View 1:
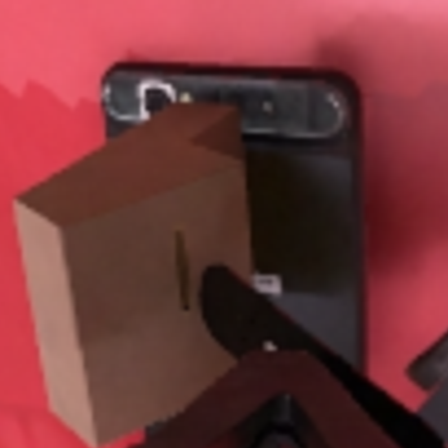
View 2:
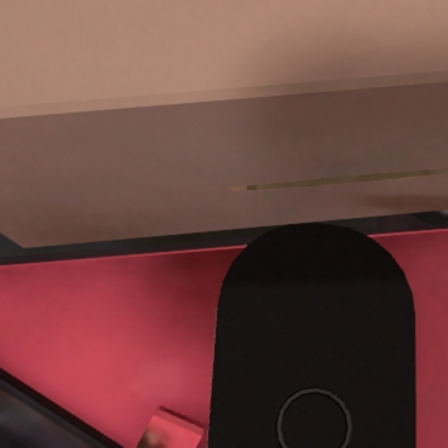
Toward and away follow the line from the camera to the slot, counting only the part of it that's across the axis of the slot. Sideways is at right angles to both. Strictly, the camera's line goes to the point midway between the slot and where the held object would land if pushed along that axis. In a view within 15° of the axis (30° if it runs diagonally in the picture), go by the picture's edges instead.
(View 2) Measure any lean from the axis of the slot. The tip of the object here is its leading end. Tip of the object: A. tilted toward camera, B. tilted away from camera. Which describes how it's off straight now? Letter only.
B
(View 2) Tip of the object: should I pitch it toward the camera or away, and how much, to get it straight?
Toward, 6°
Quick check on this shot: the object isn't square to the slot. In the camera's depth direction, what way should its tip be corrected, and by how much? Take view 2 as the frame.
Toward the camera, 6°
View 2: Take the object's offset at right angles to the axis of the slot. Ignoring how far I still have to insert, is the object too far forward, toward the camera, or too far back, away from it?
It's too far back.
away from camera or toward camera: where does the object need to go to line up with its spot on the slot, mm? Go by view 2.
toward camera, 2 mm
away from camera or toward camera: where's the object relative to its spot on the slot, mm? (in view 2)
away from camera, 2 mm
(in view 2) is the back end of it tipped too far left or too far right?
left
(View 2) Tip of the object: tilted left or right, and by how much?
Right by 7°
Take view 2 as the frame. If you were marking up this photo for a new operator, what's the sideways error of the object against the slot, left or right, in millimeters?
Left, 3 mm
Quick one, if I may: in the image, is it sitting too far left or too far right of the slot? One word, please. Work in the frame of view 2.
left
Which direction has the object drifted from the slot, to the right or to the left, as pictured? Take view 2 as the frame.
It has drifted to the left.
